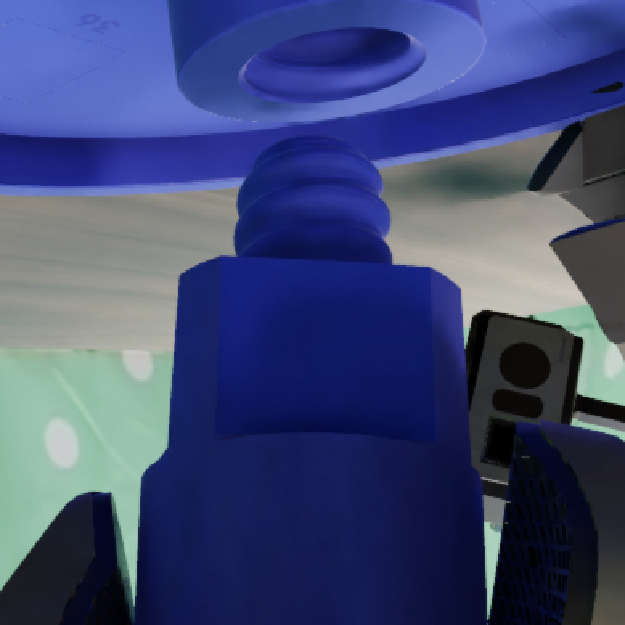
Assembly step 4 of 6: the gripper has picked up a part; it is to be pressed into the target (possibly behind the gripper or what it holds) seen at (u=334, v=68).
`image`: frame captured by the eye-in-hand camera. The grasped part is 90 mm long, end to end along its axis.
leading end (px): (312, 167)
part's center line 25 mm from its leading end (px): (311, 318)
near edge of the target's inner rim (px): (329, 31)
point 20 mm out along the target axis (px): (355, 201)
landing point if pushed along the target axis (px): (301, 96)
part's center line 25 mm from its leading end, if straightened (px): (337, 332)

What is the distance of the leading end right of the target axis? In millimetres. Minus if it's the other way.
-5

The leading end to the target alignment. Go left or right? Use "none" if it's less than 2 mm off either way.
right

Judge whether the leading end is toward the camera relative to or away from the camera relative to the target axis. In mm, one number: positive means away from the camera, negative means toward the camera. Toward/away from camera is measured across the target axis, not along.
9

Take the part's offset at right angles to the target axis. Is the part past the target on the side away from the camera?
Yes

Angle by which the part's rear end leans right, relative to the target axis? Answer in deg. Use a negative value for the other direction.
-6.9

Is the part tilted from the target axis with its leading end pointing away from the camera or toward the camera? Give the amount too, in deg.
away, 18.5°

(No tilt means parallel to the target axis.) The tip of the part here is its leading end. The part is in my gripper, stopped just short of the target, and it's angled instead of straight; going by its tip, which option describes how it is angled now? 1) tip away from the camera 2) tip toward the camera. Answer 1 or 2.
1
